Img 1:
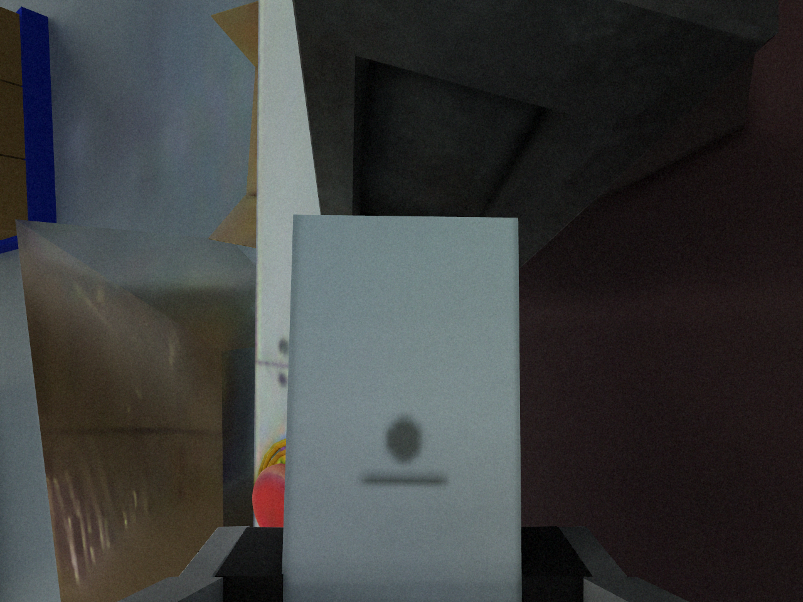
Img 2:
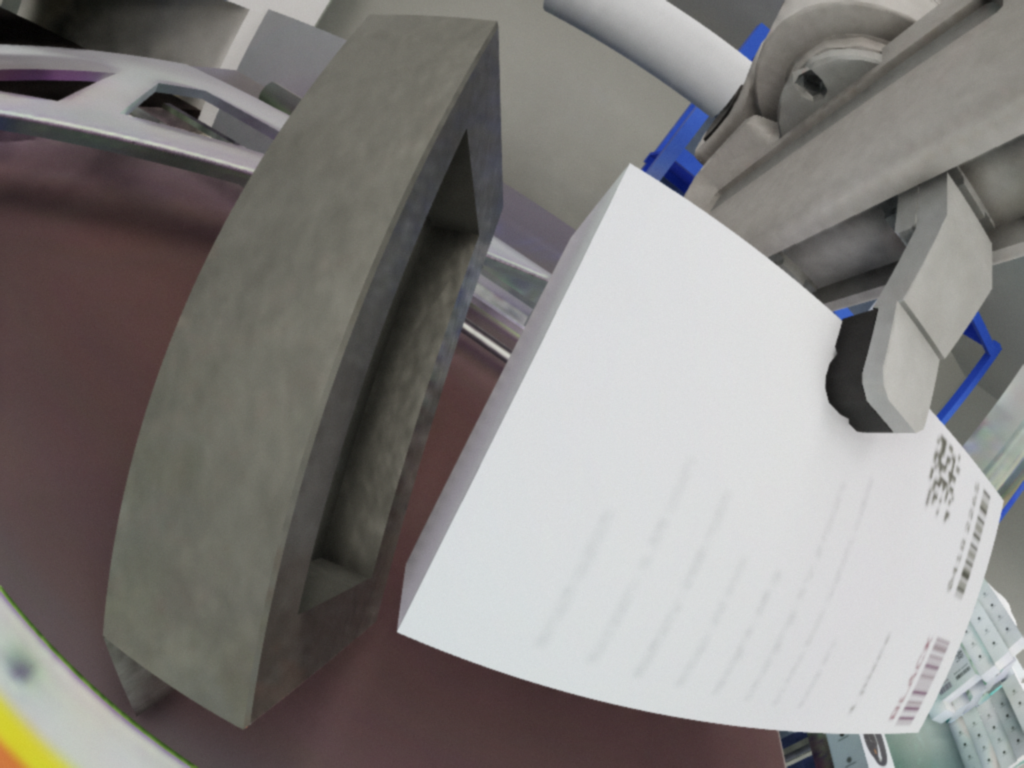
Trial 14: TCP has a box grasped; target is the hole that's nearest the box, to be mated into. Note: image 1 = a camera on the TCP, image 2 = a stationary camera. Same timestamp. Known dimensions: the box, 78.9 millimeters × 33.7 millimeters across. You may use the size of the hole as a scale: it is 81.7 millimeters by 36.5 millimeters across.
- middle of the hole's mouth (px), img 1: (424, 199)
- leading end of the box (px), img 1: (402, 260)
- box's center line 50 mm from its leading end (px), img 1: (400, 481)
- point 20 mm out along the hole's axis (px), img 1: (407, 274)
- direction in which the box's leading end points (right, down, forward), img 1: [0.01, -1.00, 0.08]
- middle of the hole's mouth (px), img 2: (406, 372)
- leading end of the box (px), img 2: (504, 385)
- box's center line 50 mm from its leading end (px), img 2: (725, 501)
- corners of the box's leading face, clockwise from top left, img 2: (629, 163), (396, 632), (405, 563), (570, 238)
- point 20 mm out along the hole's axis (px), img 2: (515, 401)
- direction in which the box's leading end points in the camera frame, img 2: [-0.88, -0.46, -0.12]
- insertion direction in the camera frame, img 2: [-0.96, -0.26, 0.06]
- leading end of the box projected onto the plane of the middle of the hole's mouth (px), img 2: (407, 360)
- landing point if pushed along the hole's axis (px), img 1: (418, 194)

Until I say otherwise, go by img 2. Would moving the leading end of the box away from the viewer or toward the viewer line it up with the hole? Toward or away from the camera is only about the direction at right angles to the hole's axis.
away

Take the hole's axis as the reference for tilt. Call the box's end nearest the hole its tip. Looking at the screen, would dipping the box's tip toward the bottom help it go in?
Yes

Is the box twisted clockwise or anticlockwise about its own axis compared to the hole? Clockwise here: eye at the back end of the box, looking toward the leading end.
anticlockwise

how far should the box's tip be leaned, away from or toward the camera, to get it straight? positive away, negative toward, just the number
+11°
